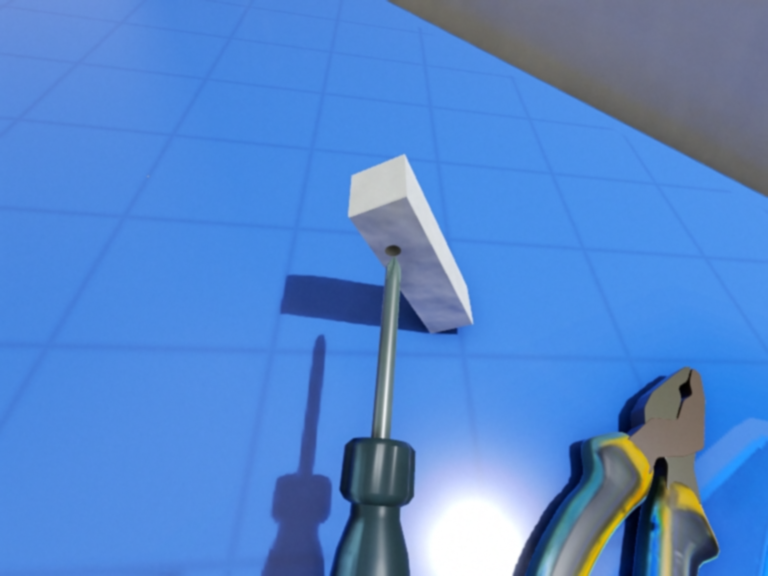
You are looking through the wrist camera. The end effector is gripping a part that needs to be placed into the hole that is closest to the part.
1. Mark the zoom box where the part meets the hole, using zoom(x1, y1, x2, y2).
zoom(320, 200, 440, 320)
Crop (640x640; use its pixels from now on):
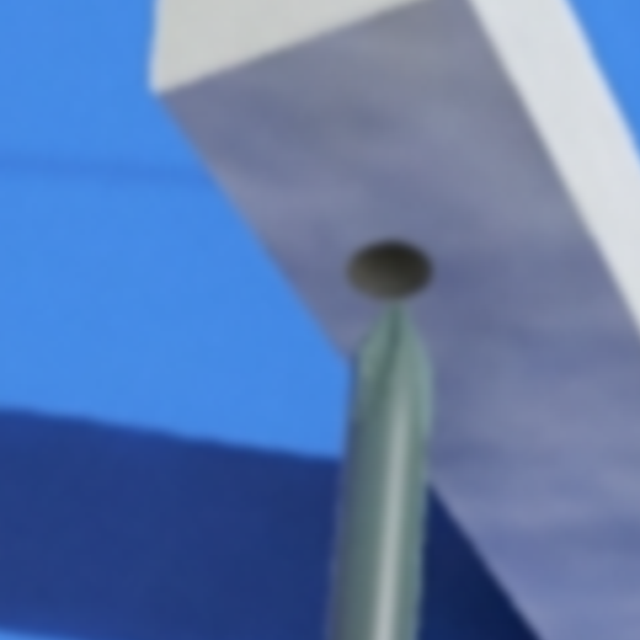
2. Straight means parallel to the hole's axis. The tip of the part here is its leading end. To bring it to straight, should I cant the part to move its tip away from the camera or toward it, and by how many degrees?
Tip away from the camera, 9°
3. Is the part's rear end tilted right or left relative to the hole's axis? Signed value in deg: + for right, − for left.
-4
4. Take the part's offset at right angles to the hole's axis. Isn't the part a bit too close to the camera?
Yes
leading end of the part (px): (396, 308)
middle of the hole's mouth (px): (389, 271)
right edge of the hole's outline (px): (432, 270)
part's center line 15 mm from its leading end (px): (383, 483)
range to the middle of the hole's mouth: 16.2 cm
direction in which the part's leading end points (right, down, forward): [0.07, -0.87, 0.48]
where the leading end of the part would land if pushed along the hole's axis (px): (394, 215)
